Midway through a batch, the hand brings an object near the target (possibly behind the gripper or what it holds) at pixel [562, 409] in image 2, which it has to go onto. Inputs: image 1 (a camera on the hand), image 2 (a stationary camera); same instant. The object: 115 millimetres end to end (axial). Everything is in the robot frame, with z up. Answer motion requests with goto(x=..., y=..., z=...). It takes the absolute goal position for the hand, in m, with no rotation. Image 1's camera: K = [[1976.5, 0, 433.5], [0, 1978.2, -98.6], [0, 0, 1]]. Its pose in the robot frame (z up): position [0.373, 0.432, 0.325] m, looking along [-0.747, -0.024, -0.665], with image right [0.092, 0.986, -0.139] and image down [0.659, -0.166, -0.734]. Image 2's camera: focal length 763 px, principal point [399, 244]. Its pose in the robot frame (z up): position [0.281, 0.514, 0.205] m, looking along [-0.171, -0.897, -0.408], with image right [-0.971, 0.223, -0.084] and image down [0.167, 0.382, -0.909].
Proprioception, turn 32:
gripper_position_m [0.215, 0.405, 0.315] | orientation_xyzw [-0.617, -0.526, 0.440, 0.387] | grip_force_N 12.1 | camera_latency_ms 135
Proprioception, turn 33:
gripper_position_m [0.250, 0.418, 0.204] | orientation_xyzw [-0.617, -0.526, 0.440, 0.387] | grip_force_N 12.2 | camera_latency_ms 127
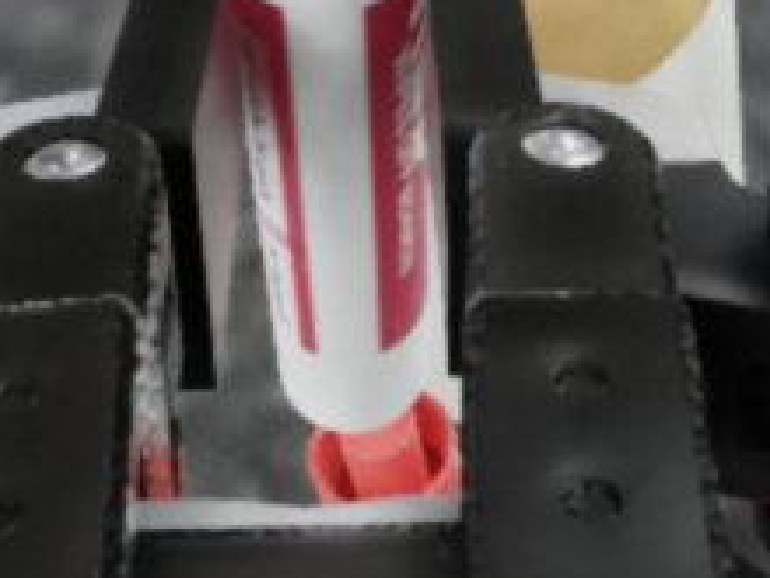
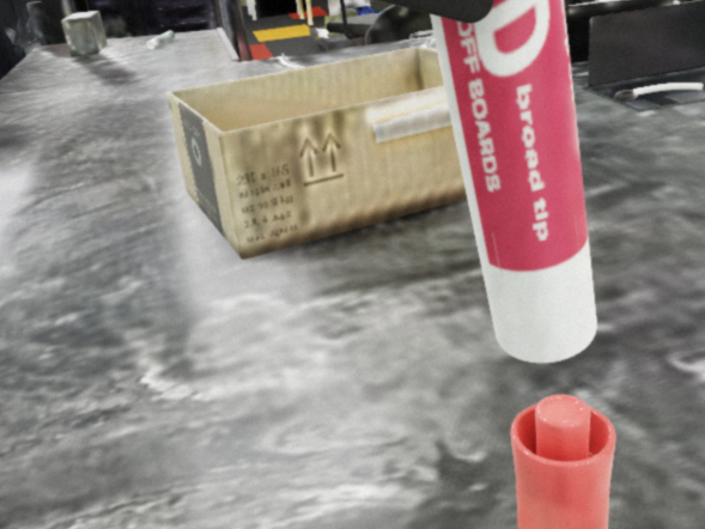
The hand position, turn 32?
[0.215, 0.405, 0.315]
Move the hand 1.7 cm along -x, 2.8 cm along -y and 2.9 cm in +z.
goto(x=0.233, y=0.390, z=0.233)
